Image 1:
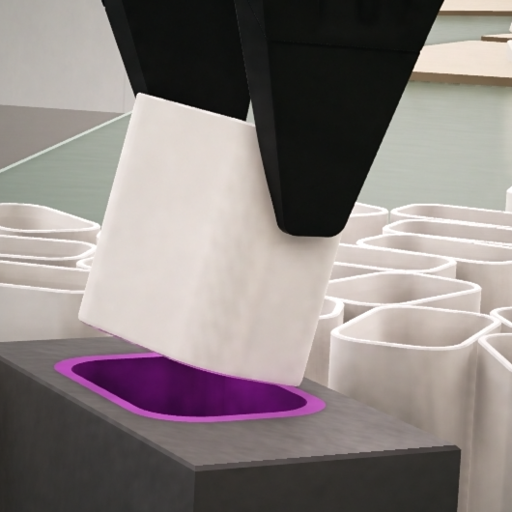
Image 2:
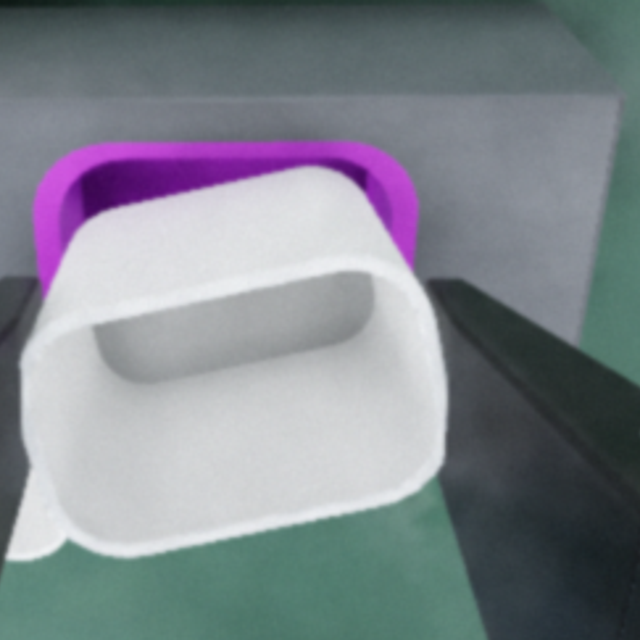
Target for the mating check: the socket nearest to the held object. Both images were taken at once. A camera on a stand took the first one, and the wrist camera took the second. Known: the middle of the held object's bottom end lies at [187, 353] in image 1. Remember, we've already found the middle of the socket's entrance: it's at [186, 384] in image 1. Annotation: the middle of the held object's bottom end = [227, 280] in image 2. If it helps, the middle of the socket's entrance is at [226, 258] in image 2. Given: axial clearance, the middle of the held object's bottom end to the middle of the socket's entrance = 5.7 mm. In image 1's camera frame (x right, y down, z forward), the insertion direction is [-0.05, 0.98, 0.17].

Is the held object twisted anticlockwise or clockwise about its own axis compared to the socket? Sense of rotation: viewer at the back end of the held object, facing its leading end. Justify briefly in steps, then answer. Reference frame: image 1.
Across its leading end, its midline runs from [127, 342] to [244, 363]
Matched to the socket, that would run from [118, 338] to [253, 367]
So it's rolled about 12° anticlockwise
Answer: Anticlockwise

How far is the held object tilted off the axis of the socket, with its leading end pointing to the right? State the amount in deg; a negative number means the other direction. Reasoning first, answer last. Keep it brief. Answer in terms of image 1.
Leading end at [187, 353]
30 mm back along its center line: [231, 188]
If it were straight, that would be at [194, 184]
The difference has a component of 37.0 px to the right
At about 5.73 px/mm, that's 37.0 / 5.73 = 6.5 mm
Its back end leans asin(6.5 / 30) = 13° that way, so its leading end points to the left
Answer: -13

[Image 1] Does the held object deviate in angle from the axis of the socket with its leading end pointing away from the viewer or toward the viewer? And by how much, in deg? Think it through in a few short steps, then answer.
If it were straight, the held object would be seen about 78° from end-on
It's seen about 84° from end-on
Its back end leans 84 - 78 = 6° away from the viewer, so its leading end points toward the viewer
Answer: 6° toward

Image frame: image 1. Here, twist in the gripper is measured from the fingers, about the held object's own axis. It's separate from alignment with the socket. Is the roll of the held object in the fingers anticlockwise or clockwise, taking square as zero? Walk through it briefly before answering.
Across its leading end, its midline runs from [127, 342] to [244, 363]
Square in the fingers, that would run from [118, 338] to [254, 367]
So it's rolled about 13° anticlockwise
Answer: Anticlockwise
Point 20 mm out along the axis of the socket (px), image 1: [191, 273]
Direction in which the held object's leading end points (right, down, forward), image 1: [-0.26, 0.96, 0.06]
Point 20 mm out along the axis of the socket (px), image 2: [228, 339]
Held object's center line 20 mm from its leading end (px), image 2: [230, 333]
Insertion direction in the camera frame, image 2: [-0.02, -0.48, 0.88]
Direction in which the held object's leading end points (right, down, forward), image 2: [-0.02, -0.26, 0.96]
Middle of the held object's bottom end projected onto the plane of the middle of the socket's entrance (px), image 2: [226, 259]
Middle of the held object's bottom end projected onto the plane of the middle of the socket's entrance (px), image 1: [185, 384]

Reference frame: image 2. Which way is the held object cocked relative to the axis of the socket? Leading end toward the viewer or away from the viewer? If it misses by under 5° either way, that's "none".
Away

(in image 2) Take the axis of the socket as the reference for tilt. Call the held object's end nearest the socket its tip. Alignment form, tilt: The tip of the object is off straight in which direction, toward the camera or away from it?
The tip is off straight by 14° away from the camera.
